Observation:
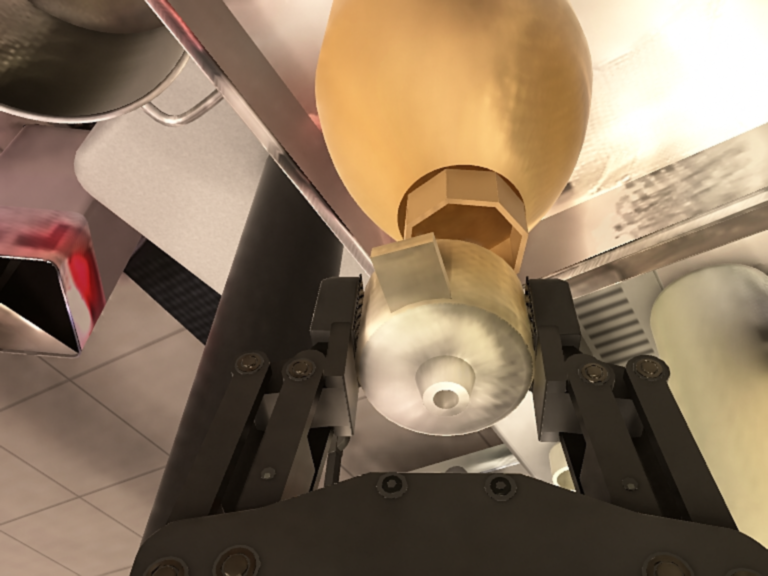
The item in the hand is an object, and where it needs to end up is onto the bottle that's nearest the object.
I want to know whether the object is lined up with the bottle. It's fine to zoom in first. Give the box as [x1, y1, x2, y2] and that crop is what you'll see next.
[240, 150, 610, 520]
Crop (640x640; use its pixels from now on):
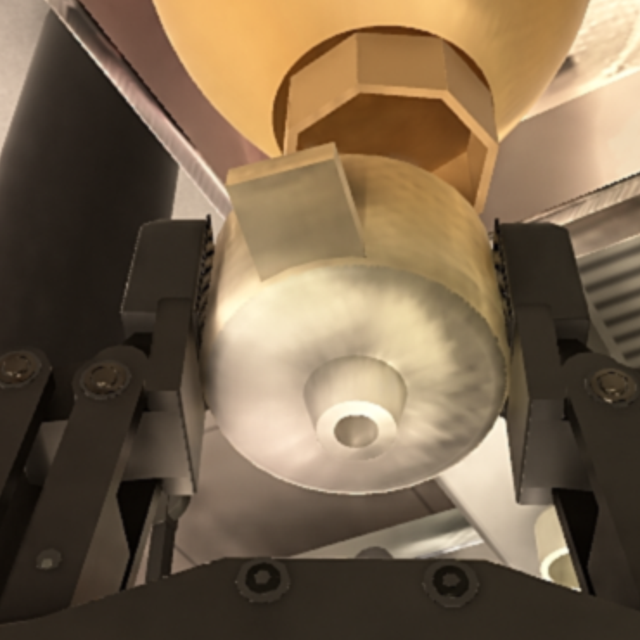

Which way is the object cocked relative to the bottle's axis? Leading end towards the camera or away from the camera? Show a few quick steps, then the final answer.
If it were straight, the object would be seen about 44° from end-on
It's seen about 36° from end-on
Its back end leans 44 - 36 = 8° towards the camera, so its leading end points away from the camera
Final answer: away

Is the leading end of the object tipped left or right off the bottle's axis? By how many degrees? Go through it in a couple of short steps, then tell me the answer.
Leading end at (351, 270)
30 mm back along its center line: (357, 428)
If it were straight, that would be at (354, 452)
The difference has a component of 4.3 px right
At about 8.89 px/mm, that's 4.3 / 8.89 = 0.5 mm
Its back end leans asin(0.5 / 30) = 1° that way, so its leading end points left
Final answer: left, 1°

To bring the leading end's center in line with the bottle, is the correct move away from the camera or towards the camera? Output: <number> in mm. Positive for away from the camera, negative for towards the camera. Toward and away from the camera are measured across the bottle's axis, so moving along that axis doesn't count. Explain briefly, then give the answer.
Leading end at (351, 270), bottle at (387, 171)
Gap along the axis ≈ 18.1 mm
Pushed straight on, it lands at (349, 183)
Its miss has a component of 10.2 px away from the camera
Scale that way ≈ 5.45 px/mm
Offset = 10.2 / 5.45 = 1.9 mm
Final answer: -1.9

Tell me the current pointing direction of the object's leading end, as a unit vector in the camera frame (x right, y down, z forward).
[0.05, -0.57, 0.82]
